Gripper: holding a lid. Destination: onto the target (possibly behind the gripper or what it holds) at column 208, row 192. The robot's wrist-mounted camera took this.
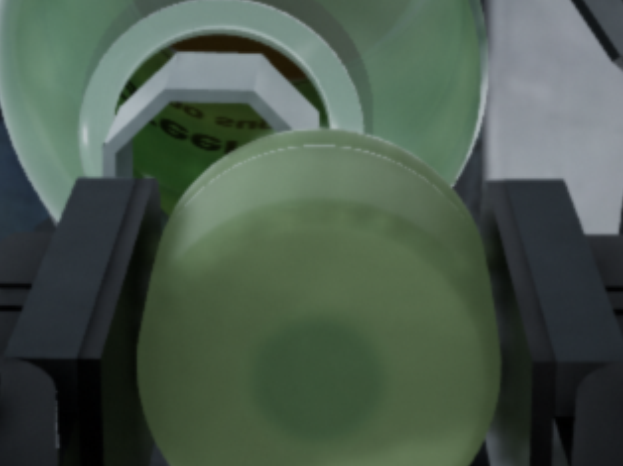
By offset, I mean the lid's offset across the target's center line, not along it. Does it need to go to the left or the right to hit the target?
left
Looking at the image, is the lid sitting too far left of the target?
No
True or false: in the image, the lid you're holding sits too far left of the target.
False
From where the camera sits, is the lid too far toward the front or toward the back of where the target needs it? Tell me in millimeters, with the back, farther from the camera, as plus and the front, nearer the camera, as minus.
-4.0 mm
